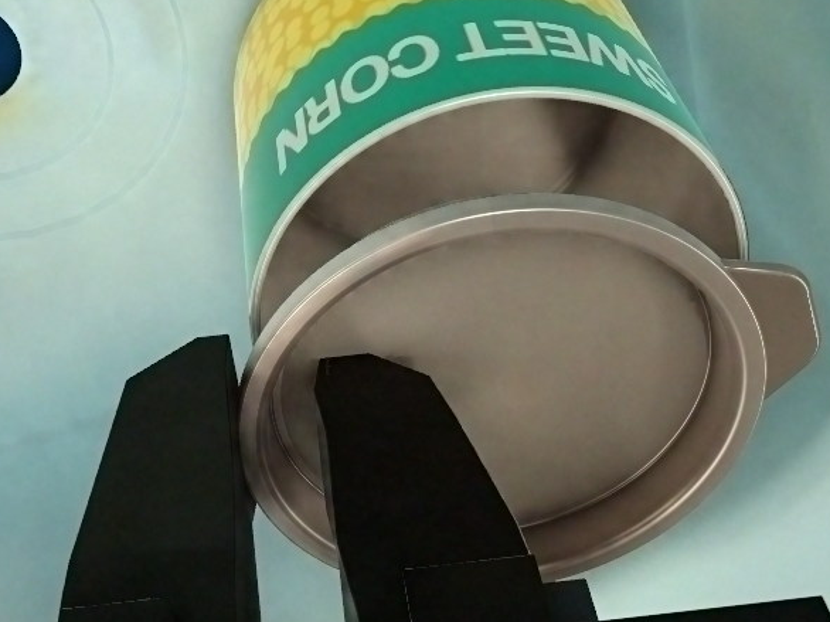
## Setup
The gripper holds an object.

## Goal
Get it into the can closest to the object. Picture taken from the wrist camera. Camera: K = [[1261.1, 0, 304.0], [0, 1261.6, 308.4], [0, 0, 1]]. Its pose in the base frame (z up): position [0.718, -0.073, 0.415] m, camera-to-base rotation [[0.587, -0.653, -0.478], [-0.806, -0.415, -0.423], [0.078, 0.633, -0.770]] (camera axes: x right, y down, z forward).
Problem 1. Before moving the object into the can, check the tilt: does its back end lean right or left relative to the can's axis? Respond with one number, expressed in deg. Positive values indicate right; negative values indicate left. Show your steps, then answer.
Leading end at x=488, y=376
10 mm back along its center line: x=503, y=433
If it were straight, that would be at x=504, y=434
The difference has a component of 0.6 px left
At about 8.66 px/mm, that's 0.6 / 8.66 = 0.1 mm
Its back end leans asin(0.1 / 10) = 1° that way, so its leading end points right
Answer: -1

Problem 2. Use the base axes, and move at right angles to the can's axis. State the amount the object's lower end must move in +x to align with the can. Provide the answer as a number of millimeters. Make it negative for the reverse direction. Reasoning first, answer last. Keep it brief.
Move right ≈ 3.5 mm, along [0.81, -0.59, 0.00]
Move away from the camera ≈ -7.6 mm, along [-0.59, -0.81, 0.00]
x: 3.5 × 0.81 + -7.6 × -0.59 = 7.3 mm
Answer: 7.3

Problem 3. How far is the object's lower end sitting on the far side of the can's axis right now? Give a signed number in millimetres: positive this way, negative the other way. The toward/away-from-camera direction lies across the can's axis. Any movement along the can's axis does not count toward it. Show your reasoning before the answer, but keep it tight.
Leading end at x=488, y=376, can at x=498, y=309
Gap along the axis ≈ 2.7 mm
Pushed straight in, it lands at x=483, y=361
Its miss has a component of 46.3 px away from the camera
Scale that way ≈ 6.05 px/mm
Offset = 46.3 / 6.05 = 7.7 mm
Answer: 7.7

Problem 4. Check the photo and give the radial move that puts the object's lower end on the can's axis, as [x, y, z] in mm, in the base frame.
[7.4, 4.1, 0.0]

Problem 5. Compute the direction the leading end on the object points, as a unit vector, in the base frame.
[0.00, -0.01, -1.00]

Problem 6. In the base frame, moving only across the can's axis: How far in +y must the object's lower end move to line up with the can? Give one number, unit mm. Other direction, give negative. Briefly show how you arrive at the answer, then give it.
Move right ≈ 3.5 mm, along [0.81, -0.59, 0.00]
Move away from the camera ≈ -7.6 mm, along [-0.59, -0.81, 0.00]
y: 3.5 × -0.59 + -7.6 × -0.81 = 4.1 mm
Answer: 4.1

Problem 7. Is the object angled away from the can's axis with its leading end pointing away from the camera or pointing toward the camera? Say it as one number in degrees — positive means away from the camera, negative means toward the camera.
1
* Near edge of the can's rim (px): x=442, y=112
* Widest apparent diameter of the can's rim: 488 px
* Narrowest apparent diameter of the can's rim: 365 px
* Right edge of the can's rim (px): x=739, y=240
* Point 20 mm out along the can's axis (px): x=535, y=427
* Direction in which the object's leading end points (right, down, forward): [-0.07, -0.63, 0.78]
